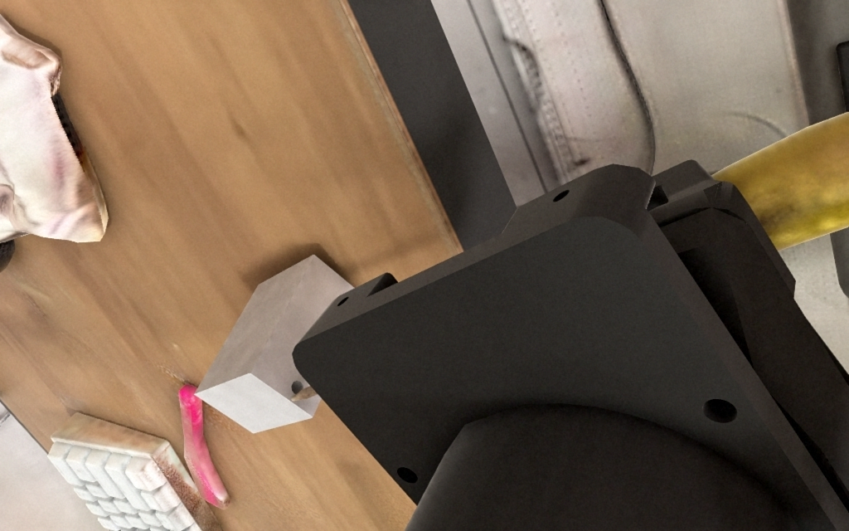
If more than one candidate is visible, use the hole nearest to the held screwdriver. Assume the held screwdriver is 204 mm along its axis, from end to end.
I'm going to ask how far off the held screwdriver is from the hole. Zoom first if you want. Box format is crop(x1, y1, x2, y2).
crop(250, 340, 350, 440)
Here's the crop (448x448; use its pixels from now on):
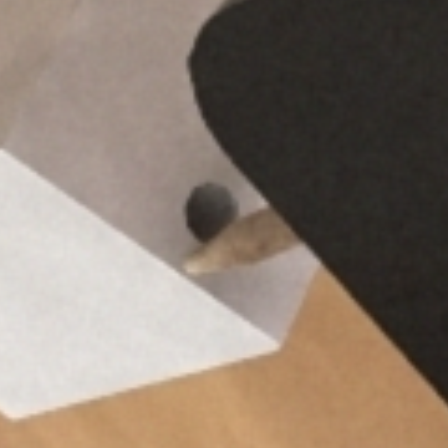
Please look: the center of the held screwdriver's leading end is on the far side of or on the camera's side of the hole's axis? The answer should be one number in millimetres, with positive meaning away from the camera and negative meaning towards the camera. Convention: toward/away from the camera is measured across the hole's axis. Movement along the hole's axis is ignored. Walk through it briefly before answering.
Leading end at (191, 265), hole at (212, 214)
Gap along the axis ≈ 0.2 mm
Pushed straight in, it lands at (190, 265)
Its miss has a component of 35.4 px towards the camera
Scale that way ≈ 10.2 px/mm
Offset = 35.4 / 10.2 = 3.5 mm
=> -3.5
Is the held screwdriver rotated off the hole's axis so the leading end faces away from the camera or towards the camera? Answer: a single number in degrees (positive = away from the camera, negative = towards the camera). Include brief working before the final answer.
If it were straight, the held screwdriver would be seen about 33° from end-on
It's seen about 41° from end-on
Its back end leans 41 - 33 = 8° away from the camera, so its leading end points towards the camera
=> -8
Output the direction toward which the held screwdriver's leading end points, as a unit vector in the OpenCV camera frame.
[-0.73, 0.37, 0.57]
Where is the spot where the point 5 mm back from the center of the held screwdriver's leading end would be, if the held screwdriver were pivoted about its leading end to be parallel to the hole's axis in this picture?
(224, 255)
